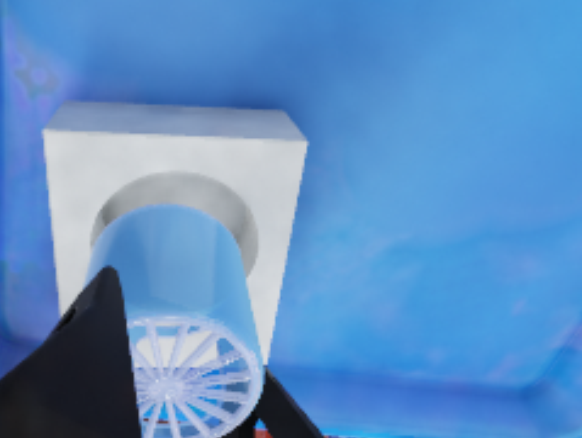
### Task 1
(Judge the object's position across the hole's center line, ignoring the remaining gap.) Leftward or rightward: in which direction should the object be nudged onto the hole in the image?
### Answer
Rightward

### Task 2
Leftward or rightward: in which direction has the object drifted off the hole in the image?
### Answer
Leftward

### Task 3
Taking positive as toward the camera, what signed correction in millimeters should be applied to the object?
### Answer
+8 mm

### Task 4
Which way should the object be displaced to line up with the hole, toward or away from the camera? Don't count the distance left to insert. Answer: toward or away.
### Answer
toward

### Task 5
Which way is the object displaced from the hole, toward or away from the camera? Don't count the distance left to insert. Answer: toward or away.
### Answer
away
